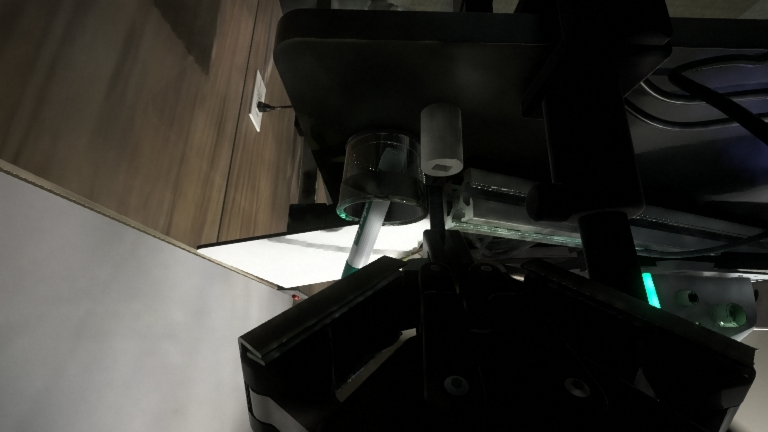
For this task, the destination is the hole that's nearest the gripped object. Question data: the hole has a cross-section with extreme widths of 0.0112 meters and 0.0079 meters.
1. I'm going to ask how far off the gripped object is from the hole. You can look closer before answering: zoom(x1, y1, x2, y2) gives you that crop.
zoom(390, 150, 490, 250)
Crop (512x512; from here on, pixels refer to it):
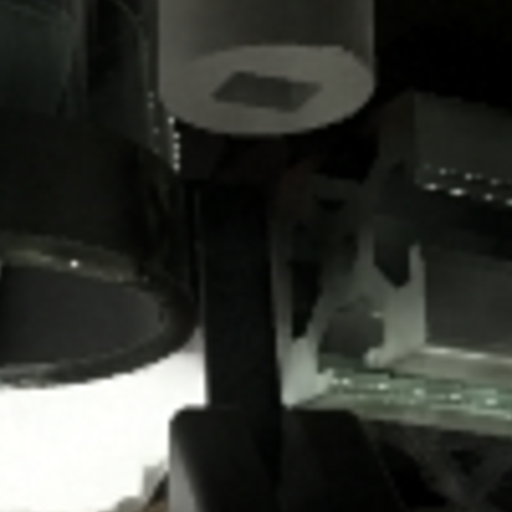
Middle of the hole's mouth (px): (266, 92)
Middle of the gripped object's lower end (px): (230, 191)
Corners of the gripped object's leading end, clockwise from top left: (197, 180), (265, 180), (262, 201), (195, 202)
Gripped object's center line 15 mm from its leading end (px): (236, 306)
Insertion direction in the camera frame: [0.03, -0.96, 0.29]
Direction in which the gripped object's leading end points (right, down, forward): [0.03, -0.86, 0.50]
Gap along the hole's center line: 14 mm
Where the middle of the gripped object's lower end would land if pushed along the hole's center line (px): (227, 79)
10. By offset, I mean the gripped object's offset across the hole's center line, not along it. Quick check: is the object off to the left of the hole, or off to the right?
It's off to the left.
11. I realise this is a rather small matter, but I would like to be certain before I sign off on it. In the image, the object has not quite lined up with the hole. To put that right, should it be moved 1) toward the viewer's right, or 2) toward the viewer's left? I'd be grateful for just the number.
1
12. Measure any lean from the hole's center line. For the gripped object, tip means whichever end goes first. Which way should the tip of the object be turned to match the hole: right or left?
Right
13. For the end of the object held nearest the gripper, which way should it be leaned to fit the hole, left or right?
left
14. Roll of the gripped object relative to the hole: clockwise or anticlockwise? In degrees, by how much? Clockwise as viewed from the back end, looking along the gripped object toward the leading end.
Hard to tell from this view: probably between 5 deg clockwise and 30 deg anticlockwise. I'd look again from closer, or from another side.
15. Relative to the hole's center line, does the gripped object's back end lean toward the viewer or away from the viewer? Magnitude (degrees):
13 deg toward
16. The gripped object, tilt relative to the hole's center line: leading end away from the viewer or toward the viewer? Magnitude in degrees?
13 deg away
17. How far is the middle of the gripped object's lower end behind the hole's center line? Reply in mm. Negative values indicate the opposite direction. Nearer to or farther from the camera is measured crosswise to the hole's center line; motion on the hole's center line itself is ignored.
-4
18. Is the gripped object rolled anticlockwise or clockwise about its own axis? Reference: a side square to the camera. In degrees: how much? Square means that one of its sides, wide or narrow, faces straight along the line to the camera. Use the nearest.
Unclear from this view: probably between 36 deg clockwise and 1 deg clockwise. A closer look or another angle would help.
